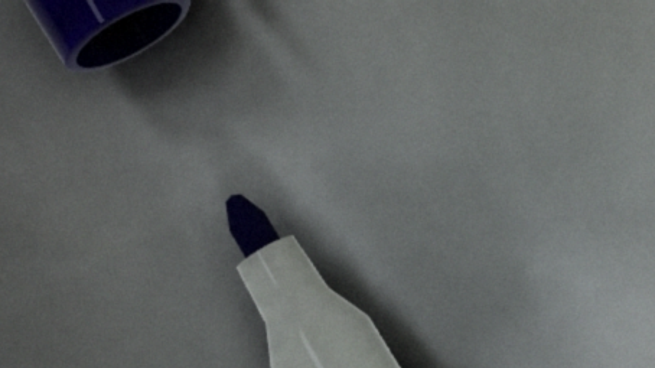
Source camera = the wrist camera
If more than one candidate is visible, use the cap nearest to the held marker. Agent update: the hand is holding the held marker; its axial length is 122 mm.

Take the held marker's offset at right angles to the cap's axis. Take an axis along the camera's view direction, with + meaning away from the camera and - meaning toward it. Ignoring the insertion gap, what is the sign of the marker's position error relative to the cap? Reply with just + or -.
-
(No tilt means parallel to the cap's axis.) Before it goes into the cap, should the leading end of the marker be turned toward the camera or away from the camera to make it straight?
toward
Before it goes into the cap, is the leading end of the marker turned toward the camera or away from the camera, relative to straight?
away
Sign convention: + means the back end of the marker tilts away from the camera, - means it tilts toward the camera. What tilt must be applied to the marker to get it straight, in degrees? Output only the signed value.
+3
